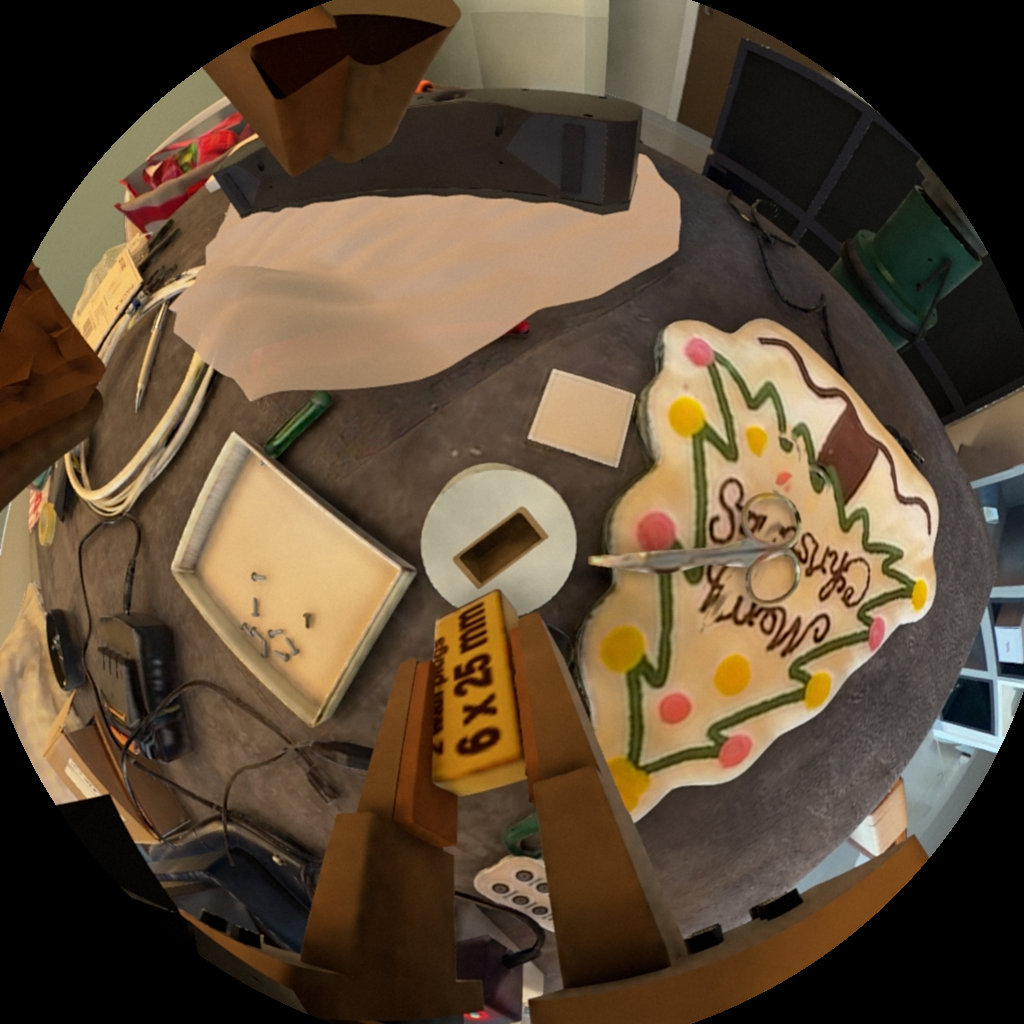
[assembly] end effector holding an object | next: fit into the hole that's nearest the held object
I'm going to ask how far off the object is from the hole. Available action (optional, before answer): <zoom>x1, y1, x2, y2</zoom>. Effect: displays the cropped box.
<zoom>310, 460, 700, 850</zoom>
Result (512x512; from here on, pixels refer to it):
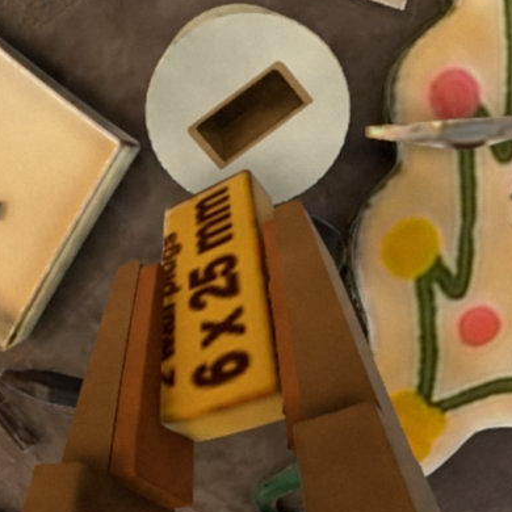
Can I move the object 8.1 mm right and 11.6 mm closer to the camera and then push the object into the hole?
No. Swing the object's rear end 2° right and 15° closer to the camera, pivoting on its leading end. Turn it 5° counterclockwise, as seen from its rear end. Then make that move, and slide it straight in.
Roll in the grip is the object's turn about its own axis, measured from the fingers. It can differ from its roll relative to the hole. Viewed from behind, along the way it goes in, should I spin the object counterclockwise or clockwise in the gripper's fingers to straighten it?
clockwise
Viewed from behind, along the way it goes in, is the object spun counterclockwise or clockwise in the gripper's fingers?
counterclockwise
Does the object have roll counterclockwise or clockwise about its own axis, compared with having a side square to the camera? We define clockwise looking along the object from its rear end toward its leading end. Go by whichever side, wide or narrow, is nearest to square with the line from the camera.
Counterclockwise
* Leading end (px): (216, 199)
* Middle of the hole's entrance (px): (249, 115)
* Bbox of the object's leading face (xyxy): [164, 163, 270, 231]
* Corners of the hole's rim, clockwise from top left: (194, 127), (276, 65), (304, 103), (224, 163)
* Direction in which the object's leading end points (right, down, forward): [-0.10, -0.42, 0.90]
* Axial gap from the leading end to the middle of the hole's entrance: 9.4 mm
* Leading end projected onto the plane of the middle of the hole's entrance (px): (215, 178)
